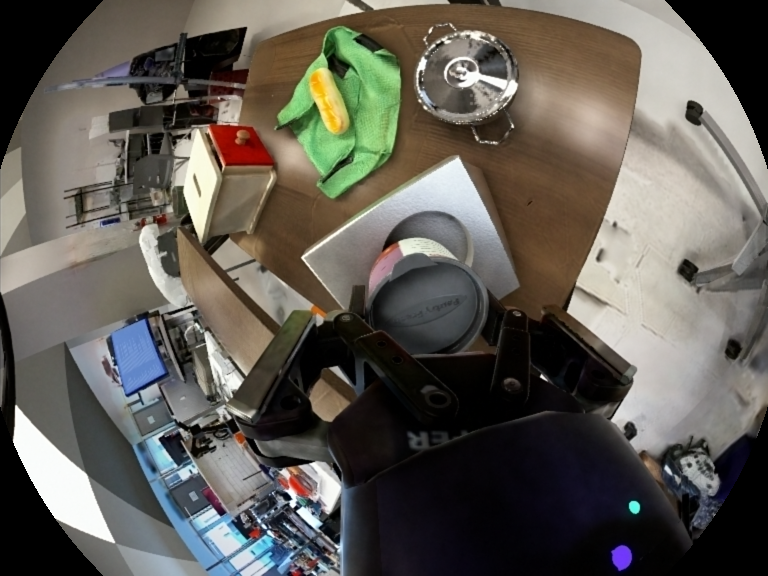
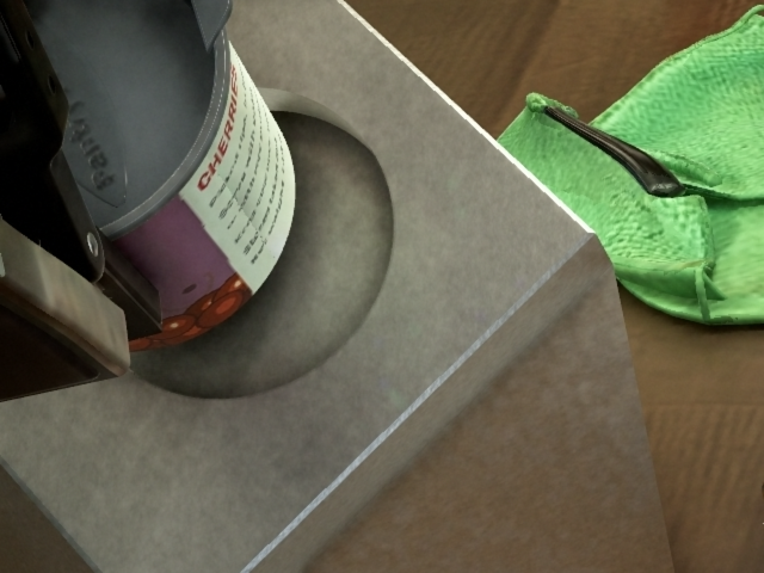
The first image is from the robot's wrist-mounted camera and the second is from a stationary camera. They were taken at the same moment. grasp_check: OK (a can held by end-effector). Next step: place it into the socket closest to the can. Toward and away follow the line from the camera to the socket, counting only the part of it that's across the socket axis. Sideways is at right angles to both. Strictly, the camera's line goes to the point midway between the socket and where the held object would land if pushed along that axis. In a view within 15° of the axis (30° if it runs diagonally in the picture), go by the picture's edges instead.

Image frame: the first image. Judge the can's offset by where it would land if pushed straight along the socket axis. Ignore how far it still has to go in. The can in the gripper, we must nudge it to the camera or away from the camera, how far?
To the camera, 8 mm.

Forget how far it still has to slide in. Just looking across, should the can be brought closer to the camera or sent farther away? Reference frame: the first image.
closer

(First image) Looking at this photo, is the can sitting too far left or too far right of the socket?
It's sitting too far left.

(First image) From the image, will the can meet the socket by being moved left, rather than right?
No

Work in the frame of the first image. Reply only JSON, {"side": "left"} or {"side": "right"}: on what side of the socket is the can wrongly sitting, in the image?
{"side": "left"}
